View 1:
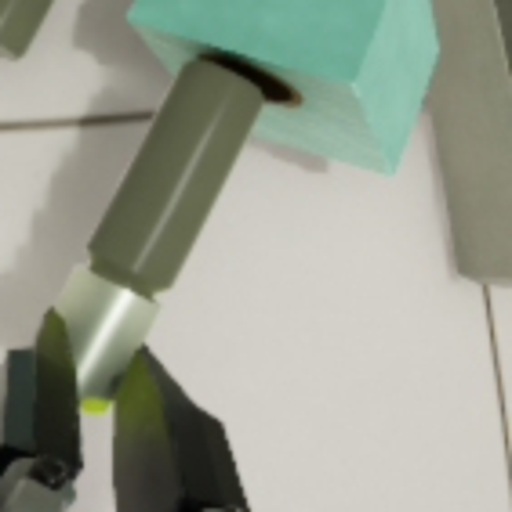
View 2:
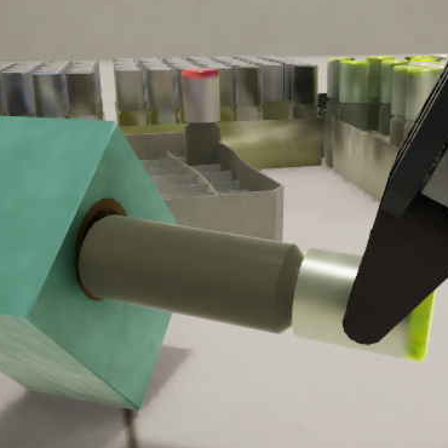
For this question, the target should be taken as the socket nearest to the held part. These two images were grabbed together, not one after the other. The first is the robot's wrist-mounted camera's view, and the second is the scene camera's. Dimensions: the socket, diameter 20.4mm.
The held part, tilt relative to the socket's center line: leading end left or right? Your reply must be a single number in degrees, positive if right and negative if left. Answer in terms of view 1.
1

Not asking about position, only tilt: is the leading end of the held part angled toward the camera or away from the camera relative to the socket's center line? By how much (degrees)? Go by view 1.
Toward, 3°

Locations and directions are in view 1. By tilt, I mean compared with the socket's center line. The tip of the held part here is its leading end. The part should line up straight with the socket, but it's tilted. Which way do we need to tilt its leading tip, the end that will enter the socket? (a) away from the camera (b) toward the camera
a

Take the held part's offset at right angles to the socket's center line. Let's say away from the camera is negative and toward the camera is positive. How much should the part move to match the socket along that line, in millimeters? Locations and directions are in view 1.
-2.2 mm

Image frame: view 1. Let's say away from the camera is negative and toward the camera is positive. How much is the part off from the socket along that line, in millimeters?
+2.2 mm
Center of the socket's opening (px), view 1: [249, 80]
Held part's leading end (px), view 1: [225, 78]
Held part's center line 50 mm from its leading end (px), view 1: [121, 281]
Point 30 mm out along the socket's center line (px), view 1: [193, 201]
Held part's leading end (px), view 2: [100, 254]
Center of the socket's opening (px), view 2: [104, 249]
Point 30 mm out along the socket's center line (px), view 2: [217, 261]
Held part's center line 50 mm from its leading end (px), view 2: [301, 291]
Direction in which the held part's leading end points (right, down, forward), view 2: [-0.95, -0.14, 0.28]
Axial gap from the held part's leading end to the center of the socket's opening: 2.2 mm
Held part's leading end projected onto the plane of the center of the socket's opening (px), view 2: [92, 253]
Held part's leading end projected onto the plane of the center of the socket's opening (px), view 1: [230, 69]

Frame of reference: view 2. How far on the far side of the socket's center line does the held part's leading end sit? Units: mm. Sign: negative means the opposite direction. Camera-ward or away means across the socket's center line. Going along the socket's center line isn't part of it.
-5.2

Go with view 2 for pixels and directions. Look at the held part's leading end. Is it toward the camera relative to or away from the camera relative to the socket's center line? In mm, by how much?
Toward, 5.2 mm

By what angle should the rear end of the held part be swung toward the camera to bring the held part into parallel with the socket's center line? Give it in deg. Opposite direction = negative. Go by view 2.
1

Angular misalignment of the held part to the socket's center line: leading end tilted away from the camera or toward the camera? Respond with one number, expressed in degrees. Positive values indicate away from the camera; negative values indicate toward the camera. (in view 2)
-1

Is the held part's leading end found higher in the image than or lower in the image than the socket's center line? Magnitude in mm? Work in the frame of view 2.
Lower, 1.4 mm
